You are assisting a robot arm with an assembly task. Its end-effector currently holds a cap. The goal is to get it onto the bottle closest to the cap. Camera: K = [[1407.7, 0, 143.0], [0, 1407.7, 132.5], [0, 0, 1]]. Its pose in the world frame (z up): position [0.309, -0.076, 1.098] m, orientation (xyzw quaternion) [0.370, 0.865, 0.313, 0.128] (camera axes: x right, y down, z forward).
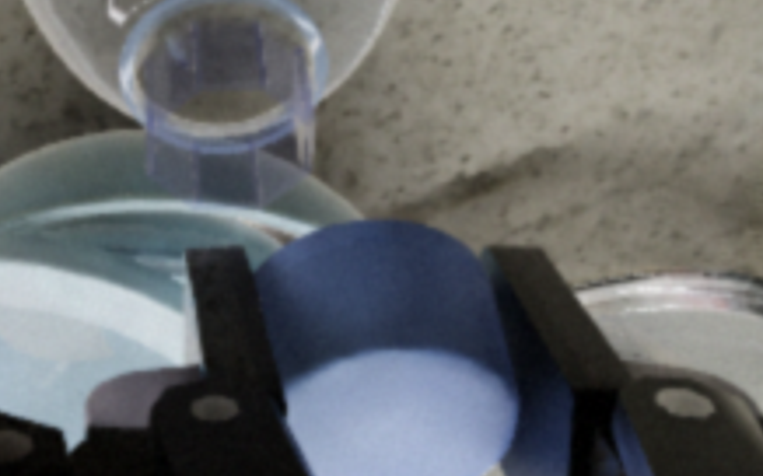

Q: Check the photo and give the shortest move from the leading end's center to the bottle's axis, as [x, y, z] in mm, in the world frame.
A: [11.0, -9.2, 0.0]

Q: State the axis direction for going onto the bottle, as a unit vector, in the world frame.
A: [0.00, 0.00, -1.00]

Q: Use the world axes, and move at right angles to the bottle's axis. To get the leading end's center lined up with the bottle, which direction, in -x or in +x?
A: +x

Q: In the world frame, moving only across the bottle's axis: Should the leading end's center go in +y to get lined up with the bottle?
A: No
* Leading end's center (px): [364, 308]
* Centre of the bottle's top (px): [230, 148]
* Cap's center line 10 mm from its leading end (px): [376, 373]
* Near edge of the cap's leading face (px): [356, 218]
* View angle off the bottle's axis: 40°
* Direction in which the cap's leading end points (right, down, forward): [-0.01, -0.65, 0.76]
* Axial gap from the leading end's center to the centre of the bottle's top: 31.5 mm
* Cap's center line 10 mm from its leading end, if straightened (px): [376, 372]
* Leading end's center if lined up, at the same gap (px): [244, 317]
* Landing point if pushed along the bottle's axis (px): [334, 139]
